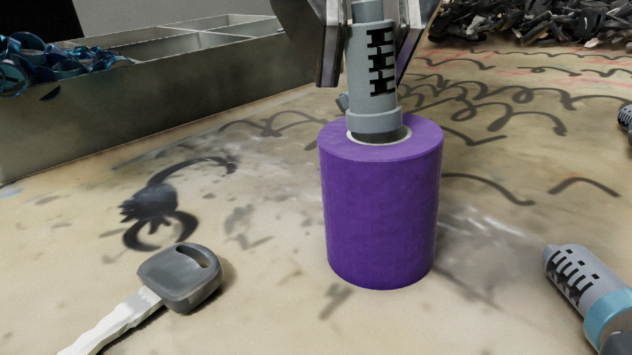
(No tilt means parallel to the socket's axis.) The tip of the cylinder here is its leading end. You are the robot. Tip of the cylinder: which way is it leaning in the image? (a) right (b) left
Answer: a
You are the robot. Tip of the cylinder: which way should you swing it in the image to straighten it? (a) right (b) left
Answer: b
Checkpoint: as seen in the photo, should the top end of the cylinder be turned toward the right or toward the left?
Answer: right
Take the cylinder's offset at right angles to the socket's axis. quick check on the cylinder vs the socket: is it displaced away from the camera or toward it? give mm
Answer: toward the camera, 3.1 mm
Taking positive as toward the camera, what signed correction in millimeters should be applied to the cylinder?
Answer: -3.1 mm
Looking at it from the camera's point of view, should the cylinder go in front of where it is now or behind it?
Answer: behind
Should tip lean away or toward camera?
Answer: away
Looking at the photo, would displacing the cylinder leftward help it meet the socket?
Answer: No
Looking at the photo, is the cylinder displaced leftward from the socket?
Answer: Yes
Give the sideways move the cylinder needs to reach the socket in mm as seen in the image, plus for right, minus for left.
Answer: +1.2 mm
